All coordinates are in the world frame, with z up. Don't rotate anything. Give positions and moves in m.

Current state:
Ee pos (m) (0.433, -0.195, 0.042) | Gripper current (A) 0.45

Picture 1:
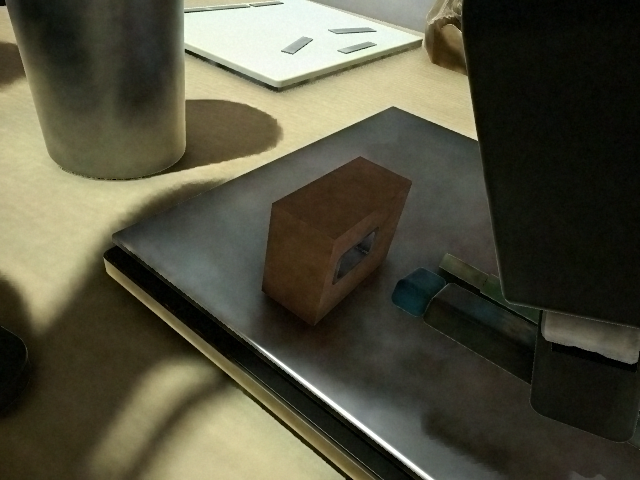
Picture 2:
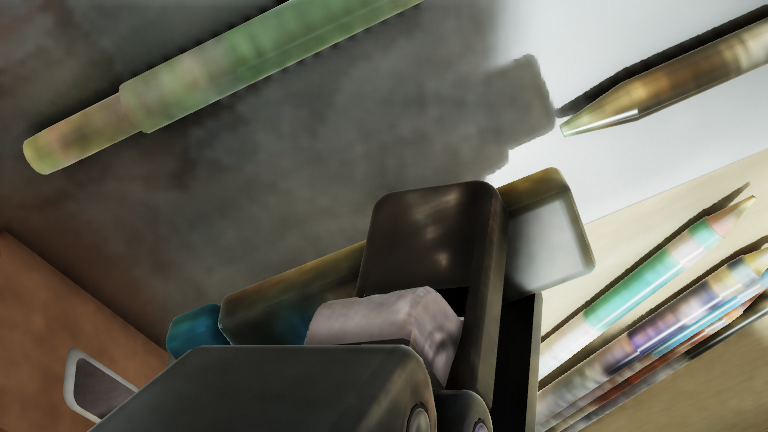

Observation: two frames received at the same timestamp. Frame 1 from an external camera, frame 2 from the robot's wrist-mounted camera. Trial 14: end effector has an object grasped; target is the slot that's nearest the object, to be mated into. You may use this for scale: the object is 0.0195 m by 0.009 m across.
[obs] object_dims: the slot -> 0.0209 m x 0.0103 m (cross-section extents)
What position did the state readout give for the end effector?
(0.433, -0.195, 0.042)
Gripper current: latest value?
0.45 A
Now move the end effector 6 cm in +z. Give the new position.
(0.433, -0.195, 0.102)
